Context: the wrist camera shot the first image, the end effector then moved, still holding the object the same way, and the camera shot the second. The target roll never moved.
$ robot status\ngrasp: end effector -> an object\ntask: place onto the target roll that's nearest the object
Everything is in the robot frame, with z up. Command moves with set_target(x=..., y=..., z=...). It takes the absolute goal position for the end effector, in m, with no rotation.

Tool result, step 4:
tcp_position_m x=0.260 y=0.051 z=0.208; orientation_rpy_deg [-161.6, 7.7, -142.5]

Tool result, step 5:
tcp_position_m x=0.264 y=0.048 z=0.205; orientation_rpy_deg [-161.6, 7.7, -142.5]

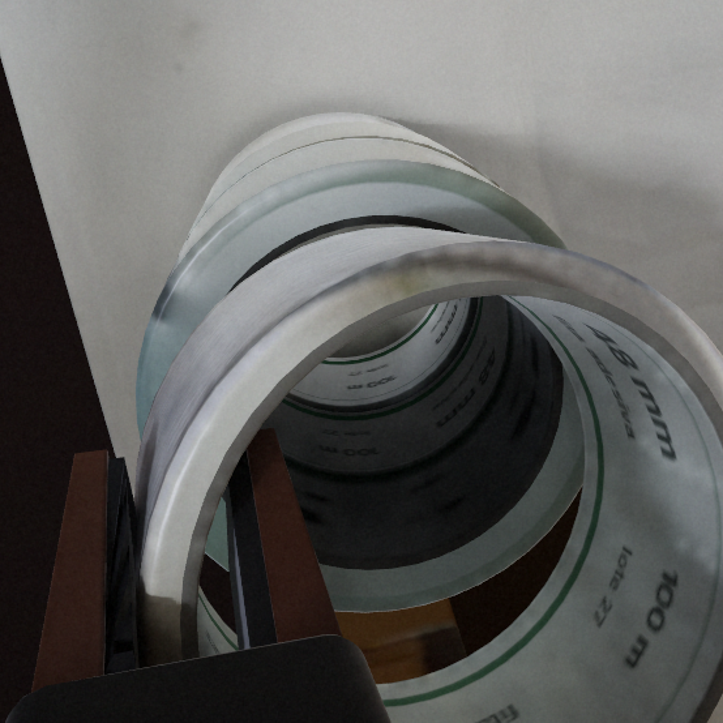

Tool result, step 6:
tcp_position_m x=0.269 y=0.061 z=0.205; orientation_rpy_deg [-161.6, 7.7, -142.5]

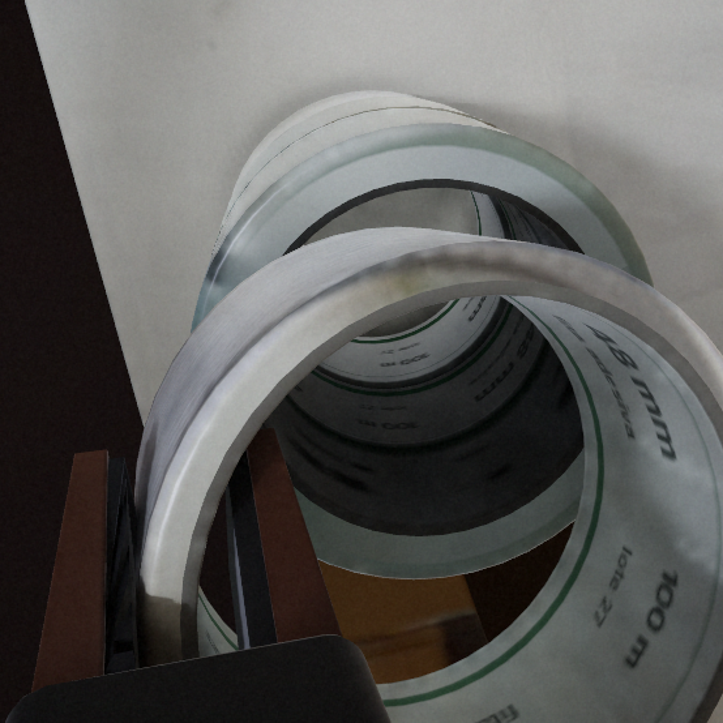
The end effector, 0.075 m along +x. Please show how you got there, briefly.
Now at x=0.269 y=0.061 z=0.205
Move by x=0.075 y=0.000 z=0.000
x: 0.269 + 0.075 = 0.344
y: 0.061 + 0.000 = 0.061
z: 0.205 + 0.000 = 0.205
=> set_target(x=0.344, y=0.061, z=0.205)
